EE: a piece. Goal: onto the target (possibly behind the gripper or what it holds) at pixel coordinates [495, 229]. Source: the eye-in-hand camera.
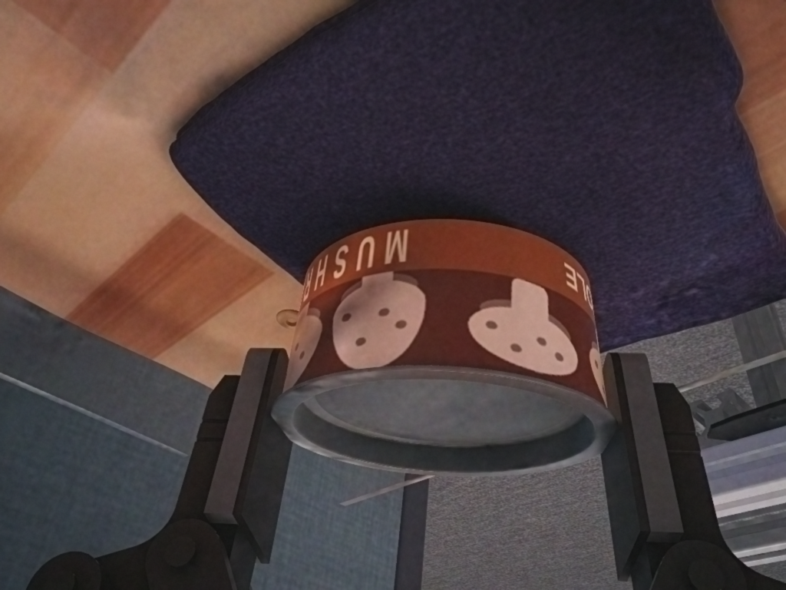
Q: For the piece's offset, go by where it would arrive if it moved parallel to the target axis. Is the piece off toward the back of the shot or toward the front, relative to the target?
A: Toward the back

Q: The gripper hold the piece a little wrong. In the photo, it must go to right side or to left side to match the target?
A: Right side

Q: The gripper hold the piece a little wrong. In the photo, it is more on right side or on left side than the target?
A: Left side

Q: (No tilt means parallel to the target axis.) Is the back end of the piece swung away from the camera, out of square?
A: Yes

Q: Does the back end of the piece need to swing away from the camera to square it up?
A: No
